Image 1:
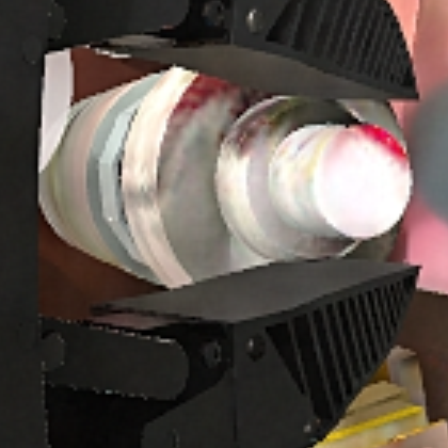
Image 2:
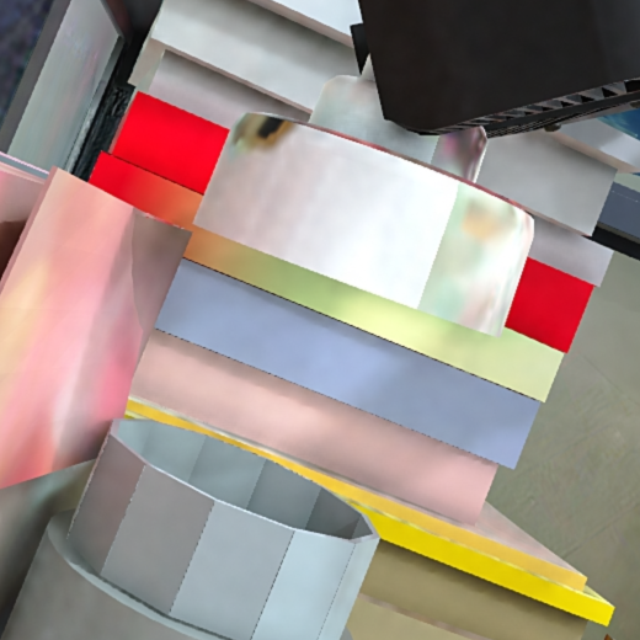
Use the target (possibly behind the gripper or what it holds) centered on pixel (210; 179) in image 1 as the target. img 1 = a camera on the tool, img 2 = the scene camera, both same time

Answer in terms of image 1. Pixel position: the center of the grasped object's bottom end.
(249, 178)

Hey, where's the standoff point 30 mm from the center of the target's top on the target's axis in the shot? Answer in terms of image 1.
(247, 180)

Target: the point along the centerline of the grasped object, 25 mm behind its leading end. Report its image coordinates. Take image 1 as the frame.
(294, 179)

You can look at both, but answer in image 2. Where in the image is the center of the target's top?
(244, 476)

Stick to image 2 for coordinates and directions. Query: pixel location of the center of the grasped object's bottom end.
(344, 279)

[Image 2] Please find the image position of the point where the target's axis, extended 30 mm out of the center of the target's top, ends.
(304, 328)

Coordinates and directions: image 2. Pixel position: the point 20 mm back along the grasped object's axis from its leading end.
(381, 180)

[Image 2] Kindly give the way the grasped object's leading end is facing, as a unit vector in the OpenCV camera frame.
[-0.35, 0.94, -0.04]

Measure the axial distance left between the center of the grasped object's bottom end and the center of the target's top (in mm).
41.4 mm

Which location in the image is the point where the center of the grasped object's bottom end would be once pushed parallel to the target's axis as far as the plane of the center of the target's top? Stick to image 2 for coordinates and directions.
(261, 484)

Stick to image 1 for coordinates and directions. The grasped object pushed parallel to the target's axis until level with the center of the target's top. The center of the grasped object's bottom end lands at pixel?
(198, 176)

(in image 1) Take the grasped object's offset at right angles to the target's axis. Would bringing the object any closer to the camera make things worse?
Yes

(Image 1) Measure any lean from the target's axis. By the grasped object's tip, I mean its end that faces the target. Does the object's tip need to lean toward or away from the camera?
It needs to lean away from the camera.

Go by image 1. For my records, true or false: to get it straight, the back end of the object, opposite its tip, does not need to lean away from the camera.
True

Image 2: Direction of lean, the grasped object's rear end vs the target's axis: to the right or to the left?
Left
